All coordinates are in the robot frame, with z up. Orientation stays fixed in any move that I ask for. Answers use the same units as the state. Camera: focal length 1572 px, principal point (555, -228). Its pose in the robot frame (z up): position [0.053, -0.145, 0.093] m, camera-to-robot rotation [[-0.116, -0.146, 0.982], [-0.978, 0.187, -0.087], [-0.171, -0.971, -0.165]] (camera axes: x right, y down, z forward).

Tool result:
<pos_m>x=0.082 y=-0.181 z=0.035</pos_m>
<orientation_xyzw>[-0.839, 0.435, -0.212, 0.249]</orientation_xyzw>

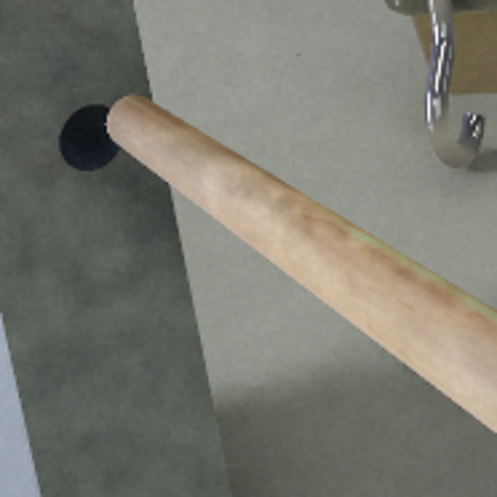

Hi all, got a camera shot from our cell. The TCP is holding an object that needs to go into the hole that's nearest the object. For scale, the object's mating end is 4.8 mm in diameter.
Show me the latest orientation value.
[-0.839, 0.435, -0.212, 0.249]

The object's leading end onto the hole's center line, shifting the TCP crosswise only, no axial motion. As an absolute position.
x=0.081 y=-0.180 z=0.033
